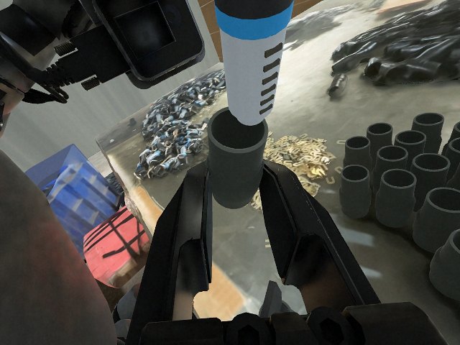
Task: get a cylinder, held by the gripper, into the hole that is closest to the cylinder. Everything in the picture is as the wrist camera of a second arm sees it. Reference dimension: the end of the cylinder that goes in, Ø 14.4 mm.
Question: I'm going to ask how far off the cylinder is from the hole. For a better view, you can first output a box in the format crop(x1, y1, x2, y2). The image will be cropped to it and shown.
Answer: crop(140, 0, 410, 270)
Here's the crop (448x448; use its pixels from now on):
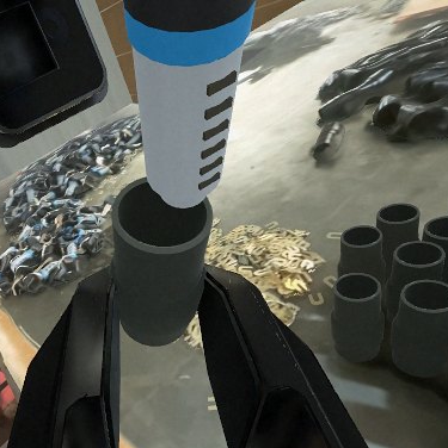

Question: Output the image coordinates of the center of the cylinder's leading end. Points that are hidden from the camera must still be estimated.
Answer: (183, 188)

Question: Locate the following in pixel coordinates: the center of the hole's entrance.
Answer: (162, 209)

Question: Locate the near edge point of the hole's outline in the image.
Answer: (157, 245)

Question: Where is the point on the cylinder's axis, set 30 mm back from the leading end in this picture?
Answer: (187, 29)

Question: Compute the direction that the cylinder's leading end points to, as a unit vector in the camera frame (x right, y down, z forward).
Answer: [0.07, 0.42, 0.91]

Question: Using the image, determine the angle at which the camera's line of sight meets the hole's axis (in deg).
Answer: 43°

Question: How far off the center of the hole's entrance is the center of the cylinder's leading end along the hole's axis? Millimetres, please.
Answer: 1.8 mm

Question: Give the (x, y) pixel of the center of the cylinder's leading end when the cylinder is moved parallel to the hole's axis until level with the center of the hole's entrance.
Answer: (182, 194)

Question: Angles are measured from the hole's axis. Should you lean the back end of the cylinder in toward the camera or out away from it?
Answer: away

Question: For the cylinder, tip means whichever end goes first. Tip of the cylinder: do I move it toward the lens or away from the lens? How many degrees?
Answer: Toward the lens, 6°

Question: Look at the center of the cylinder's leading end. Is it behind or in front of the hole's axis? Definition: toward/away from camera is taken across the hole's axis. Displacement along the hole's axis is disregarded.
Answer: Behind

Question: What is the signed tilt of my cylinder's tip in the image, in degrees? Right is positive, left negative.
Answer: 5°

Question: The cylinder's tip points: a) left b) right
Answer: b

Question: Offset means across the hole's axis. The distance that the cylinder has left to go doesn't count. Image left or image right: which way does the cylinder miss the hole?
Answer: Image right

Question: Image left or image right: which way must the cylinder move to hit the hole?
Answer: Image left

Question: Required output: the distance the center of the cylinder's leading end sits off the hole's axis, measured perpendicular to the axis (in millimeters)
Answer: 5.9 mm
